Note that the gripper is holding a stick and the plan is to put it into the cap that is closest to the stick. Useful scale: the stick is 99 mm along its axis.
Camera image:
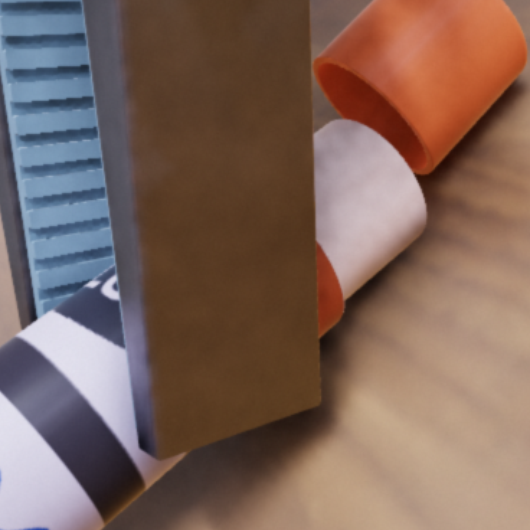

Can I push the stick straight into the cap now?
Not yet. Tilt the stick's back end 8° right and 16° farther from the camera, pivoting on its leading end. Move the stick 0.0070 m left and 0.0027 m farther from the camera. Then push it straight in.
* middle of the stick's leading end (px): (372, 181)
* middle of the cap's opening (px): (371, 117)
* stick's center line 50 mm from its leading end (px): (120, 382)
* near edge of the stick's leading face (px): (402, 156)
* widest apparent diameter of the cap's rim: 145 px
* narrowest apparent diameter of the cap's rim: 42 px
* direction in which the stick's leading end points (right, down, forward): [0.67, -0.58, 0.45]
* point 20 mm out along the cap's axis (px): (287, 206)
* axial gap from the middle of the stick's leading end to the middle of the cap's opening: 0.0083 m
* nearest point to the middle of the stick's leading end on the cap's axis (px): (337, 154)
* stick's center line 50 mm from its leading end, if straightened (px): (149, 420)
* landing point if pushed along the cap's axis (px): (406, 144)
